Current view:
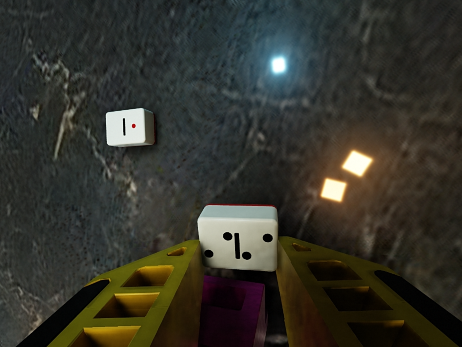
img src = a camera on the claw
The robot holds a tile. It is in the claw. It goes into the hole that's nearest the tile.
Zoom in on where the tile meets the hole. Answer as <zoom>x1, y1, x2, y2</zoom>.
<zoom>160, 127, 380, 347</zoom>
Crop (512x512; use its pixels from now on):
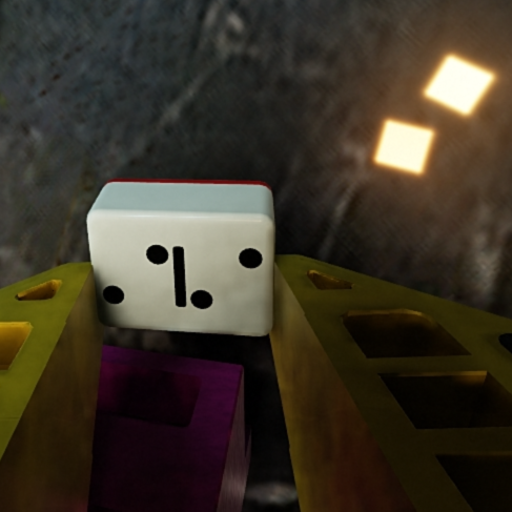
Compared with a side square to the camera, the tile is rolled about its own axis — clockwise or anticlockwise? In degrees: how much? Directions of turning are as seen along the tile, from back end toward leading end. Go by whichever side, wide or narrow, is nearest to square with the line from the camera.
8° clockwise
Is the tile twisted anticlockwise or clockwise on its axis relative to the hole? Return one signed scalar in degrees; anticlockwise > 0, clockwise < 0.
6
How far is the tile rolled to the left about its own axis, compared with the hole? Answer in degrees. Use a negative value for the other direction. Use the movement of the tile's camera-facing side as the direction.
-6
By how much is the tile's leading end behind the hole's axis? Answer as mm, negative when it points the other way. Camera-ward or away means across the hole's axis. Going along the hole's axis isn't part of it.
-14.2
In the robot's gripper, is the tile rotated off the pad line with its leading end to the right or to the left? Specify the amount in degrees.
0°
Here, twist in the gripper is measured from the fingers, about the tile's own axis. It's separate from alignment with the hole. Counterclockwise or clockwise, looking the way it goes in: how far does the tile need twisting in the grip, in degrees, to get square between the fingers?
counterclockwise, 8 degrees
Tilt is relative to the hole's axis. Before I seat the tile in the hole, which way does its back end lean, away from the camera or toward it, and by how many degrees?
Toward the camera, by 5 degrees.
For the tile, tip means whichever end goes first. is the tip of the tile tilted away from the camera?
yes
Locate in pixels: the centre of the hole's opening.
x=126, y=389
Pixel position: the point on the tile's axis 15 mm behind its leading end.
x=183, y=231
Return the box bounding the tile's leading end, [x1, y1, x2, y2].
[96, 280, 272, 340]
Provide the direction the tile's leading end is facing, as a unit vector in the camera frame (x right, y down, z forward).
[0.05, 0.95, 0.30]
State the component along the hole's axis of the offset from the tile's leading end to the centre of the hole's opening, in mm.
27.5
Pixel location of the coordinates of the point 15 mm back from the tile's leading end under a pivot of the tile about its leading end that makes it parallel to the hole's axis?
x=184, y=228
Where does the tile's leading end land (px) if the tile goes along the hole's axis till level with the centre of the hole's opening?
x=192, y=440
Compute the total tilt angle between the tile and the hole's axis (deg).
5
